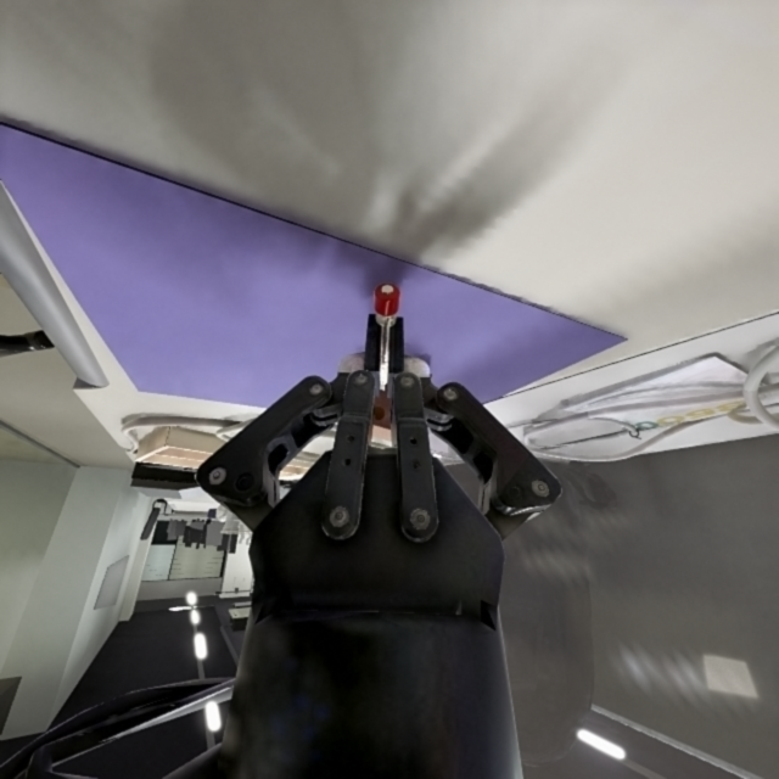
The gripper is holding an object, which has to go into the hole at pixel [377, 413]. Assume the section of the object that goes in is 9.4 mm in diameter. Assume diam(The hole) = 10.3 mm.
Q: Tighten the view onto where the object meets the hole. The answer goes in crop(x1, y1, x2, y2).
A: crop(320, 330, 450, 460)
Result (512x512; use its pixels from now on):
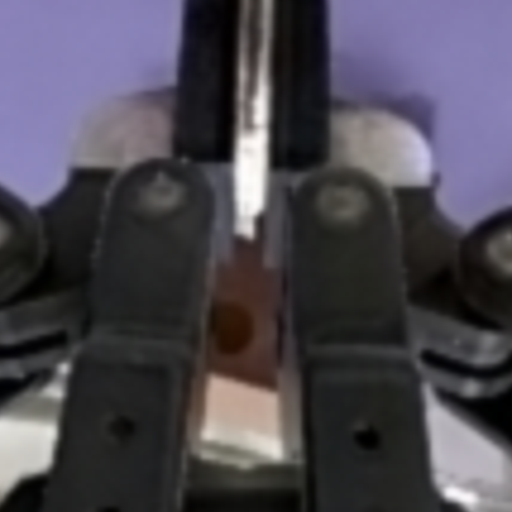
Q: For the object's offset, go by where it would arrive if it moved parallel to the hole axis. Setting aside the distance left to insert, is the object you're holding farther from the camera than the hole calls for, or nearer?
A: Farther
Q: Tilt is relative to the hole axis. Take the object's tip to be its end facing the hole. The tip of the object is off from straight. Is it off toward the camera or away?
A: toward
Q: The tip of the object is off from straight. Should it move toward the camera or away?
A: away
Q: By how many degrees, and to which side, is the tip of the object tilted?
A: 9° to the left
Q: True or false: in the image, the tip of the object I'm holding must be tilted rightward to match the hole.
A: True
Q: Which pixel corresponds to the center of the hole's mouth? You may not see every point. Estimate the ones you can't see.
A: (227, 328)
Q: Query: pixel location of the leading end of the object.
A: (244, 232)
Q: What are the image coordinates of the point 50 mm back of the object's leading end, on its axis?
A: (255, 26)
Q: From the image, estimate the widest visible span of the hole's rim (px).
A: 57 px
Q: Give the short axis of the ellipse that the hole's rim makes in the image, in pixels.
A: 53 px
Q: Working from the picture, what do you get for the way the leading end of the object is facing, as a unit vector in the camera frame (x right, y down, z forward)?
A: [-0.05, 0.55, 0.83]
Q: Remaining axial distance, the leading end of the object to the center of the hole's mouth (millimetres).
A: Can't tell exactly from this far: roughly 19 to 44 mm. A closer look would help.
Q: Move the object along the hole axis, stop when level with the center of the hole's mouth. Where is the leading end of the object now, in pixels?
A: (257, 287)
